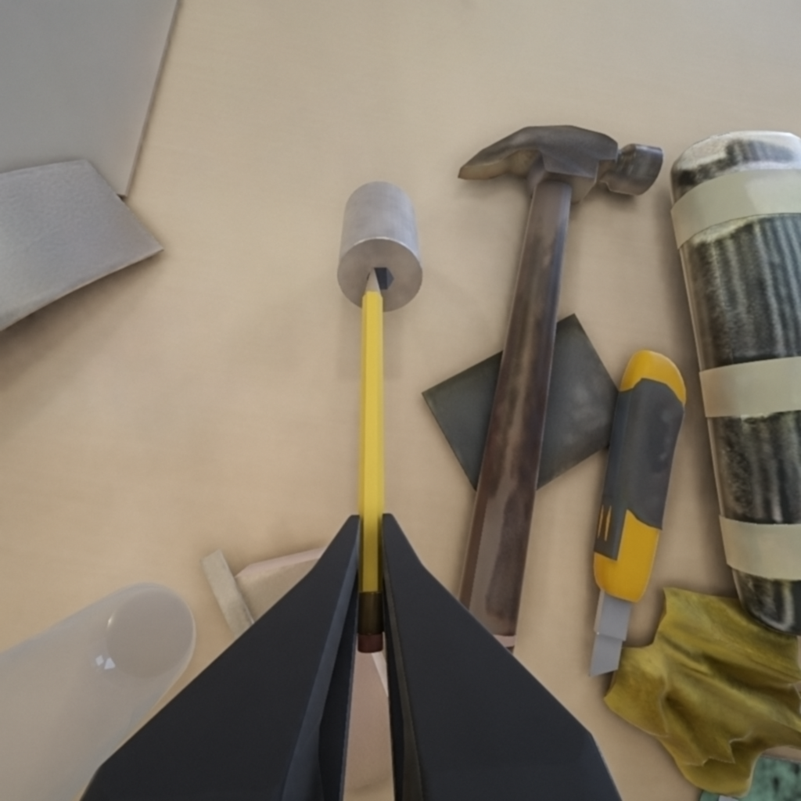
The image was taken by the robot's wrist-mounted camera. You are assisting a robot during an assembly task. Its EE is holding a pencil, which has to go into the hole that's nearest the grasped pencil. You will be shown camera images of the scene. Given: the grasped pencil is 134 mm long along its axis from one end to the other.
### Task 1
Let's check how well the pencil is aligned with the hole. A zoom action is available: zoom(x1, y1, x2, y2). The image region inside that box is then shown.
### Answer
zoom(300, 230, 430, 360)
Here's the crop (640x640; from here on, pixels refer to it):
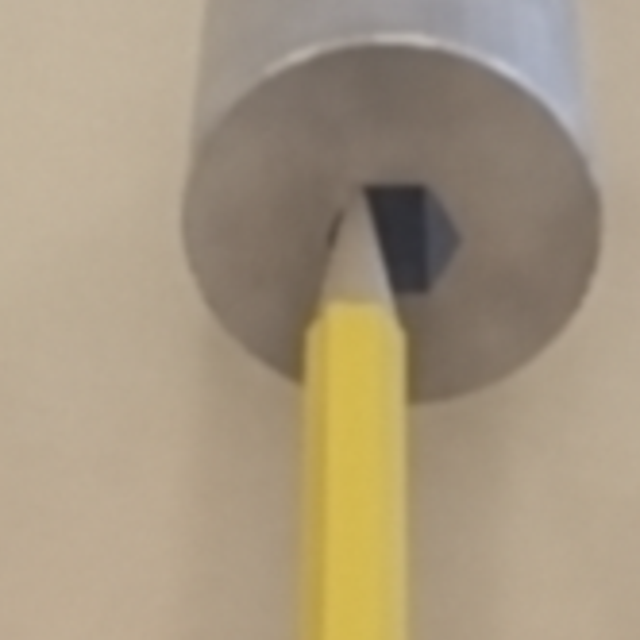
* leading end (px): x=356, y=183
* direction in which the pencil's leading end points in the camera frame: [-0.03, -0.91, 0.41]
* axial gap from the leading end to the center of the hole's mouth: 2 mm
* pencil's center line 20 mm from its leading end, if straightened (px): x=354, y=329
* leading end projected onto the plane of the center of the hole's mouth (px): x=356, y=168
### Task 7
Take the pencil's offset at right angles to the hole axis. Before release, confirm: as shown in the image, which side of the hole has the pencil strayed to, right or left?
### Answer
Left
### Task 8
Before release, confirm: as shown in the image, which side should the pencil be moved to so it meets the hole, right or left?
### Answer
Right
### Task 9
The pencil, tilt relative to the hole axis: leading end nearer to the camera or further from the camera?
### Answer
nearer
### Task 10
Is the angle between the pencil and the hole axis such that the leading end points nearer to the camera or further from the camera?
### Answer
nearer
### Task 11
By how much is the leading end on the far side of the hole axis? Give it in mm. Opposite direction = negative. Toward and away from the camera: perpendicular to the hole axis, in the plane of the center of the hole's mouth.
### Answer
-7
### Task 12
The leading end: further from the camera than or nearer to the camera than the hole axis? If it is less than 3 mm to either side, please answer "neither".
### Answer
nearer
